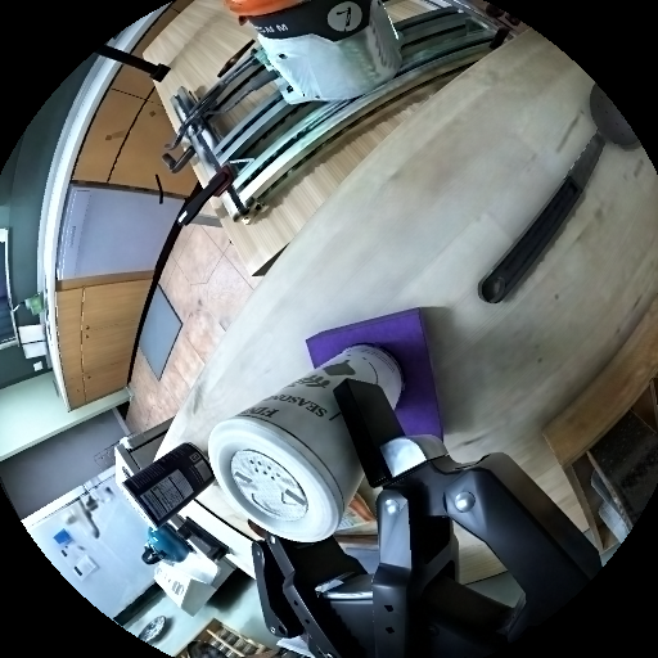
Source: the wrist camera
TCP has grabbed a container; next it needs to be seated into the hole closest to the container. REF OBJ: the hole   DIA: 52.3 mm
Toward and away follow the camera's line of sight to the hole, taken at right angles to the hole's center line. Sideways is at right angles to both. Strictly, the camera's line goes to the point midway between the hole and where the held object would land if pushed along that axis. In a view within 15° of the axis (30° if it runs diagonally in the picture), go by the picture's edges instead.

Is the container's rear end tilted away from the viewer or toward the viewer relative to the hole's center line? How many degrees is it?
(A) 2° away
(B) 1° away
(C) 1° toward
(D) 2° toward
D

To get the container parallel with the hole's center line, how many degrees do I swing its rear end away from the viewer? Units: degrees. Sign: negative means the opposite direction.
+2

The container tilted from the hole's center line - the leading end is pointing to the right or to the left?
right

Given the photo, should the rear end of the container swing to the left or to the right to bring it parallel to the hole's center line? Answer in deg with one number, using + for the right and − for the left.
+4

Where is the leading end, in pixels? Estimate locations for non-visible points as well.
(365, 381)

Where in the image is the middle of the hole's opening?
(367, 379)

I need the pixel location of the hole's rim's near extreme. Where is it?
(385, 347)

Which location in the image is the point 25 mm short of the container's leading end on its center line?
(353, 395)

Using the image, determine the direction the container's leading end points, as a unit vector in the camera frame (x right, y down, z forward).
[0.40, -0.13, 0.90]

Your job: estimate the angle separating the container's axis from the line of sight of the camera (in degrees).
25

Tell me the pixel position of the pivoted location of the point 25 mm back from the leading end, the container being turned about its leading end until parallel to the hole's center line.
(355, 398)
